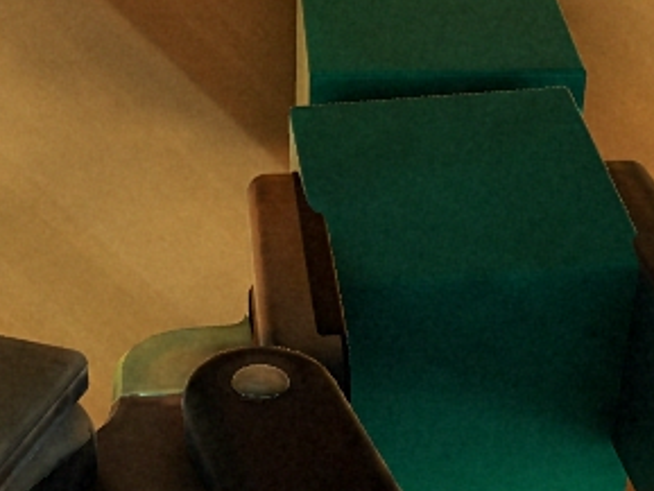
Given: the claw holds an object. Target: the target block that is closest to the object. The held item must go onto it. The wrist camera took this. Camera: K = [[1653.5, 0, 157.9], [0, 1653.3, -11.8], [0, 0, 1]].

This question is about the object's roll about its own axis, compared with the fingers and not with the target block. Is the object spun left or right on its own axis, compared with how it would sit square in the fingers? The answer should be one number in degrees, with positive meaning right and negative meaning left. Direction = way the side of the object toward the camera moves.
-2
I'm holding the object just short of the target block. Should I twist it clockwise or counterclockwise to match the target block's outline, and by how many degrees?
Clockwise, 2 degrees.
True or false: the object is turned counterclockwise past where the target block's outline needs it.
True
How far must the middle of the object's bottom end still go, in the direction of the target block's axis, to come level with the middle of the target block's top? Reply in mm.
4 mm
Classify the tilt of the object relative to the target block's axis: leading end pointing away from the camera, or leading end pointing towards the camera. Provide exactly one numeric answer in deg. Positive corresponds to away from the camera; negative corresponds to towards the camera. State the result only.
-3
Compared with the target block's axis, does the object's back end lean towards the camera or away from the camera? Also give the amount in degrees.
away, 3°
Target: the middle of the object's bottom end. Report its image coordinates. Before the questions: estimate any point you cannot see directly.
x=425, y=206
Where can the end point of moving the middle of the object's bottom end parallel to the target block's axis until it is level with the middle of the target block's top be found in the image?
x=421, y=187
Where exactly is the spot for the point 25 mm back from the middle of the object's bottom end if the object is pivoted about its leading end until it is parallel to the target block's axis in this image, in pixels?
x=455, y=358
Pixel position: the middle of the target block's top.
x=441, y=187
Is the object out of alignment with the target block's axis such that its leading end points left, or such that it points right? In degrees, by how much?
left, 3°
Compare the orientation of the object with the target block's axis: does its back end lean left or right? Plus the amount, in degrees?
right, 3°
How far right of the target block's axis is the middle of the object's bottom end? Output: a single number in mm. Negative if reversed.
-2
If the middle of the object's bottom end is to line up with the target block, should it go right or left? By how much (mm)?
right, 2 mm
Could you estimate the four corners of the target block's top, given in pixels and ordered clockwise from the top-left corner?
x=310, y=72, x=589, y=71, x=564, y=295, x=305, y=294
